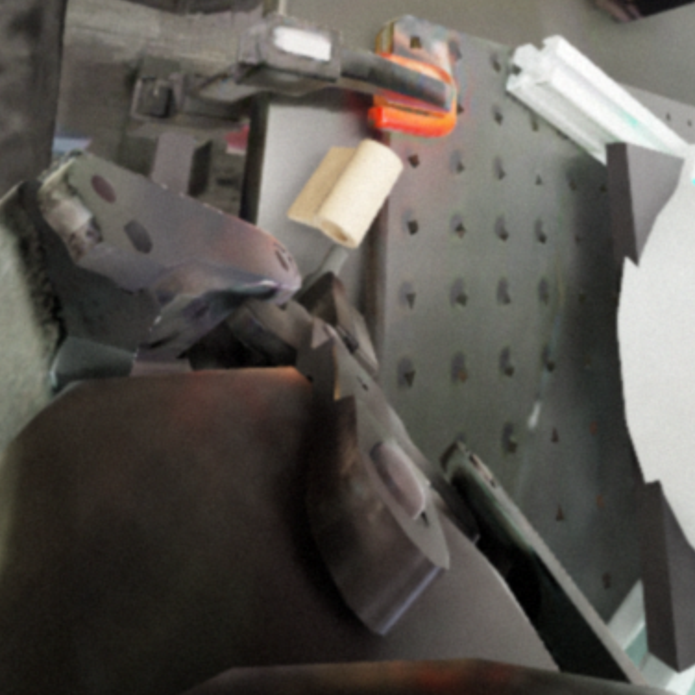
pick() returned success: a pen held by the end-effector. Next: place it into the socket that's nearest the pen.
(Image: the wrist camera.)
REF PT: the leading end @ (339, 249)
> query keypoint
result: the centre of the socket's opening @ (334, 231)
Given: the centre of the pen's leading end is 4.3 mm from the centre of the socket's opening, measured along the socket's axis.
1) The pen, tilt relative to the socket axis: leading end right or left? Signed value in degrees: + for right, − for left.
-1
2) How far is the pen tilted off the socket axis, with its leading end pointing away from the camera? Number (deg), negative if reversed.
6
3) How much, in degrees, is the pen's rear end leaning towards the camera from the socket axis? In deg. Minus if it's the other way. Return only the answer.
6
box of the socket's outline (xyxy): [321, 222, 347, 241]
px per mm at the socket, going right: 3.1
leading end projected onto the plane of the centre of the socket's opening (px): (346, 238)
